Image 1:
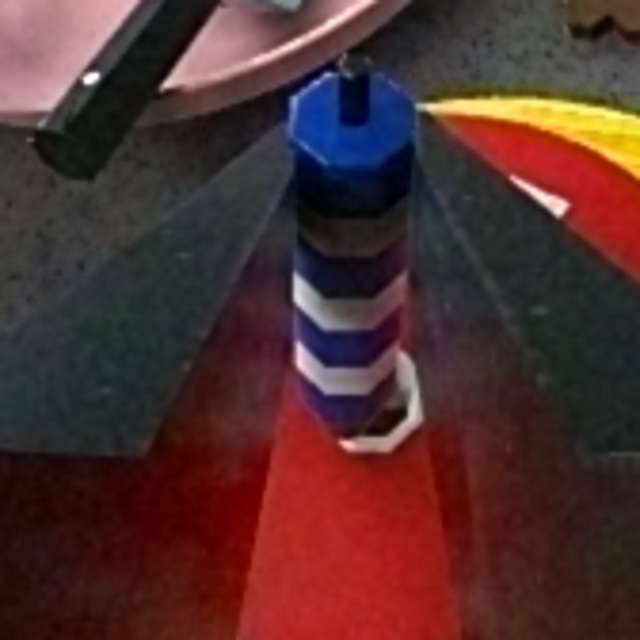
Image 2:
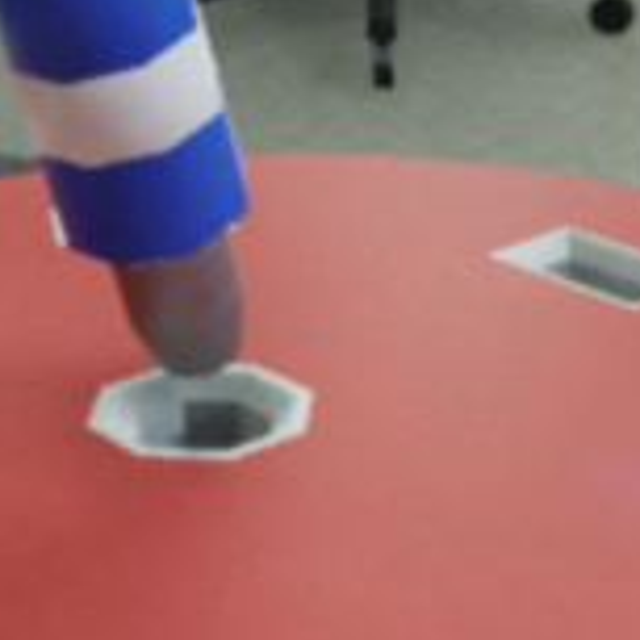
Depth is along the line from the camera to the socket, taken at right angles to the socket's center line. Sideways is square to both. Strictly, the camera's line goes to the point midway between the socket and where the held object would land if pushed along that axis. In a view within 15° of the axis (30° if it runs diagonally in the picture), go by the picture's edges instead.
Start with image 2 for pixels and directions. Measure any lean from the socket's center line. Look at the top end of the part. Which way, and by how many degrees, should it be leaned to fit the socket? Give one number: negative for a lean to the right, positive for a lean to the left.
-11°

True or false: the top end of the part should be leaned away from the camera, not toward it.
True

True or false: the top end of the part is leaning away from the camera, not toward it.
False

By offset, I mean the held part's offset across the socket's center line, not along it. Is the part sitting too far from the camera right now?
Yes
